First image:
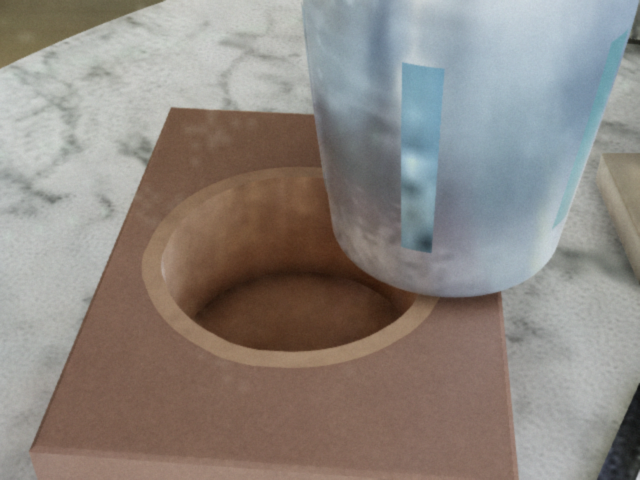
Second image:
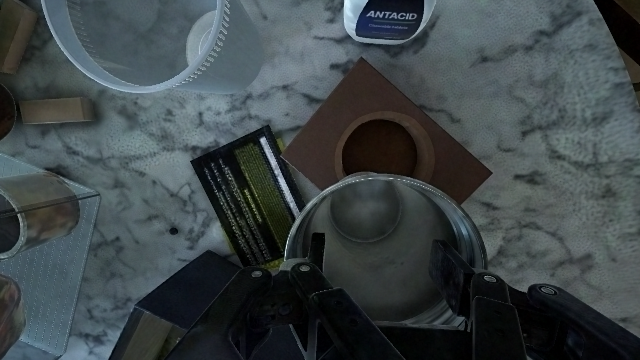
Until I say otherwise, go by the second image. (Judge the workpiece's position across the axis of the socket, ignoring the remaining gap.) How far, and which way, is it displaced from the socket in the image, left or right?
15.0 mm left
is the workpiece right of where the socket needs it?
no
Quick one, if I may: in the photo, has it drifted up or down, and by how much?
Down, 40.9 mm
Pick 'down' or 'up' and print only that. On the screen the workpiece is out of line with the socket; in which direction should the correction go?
up
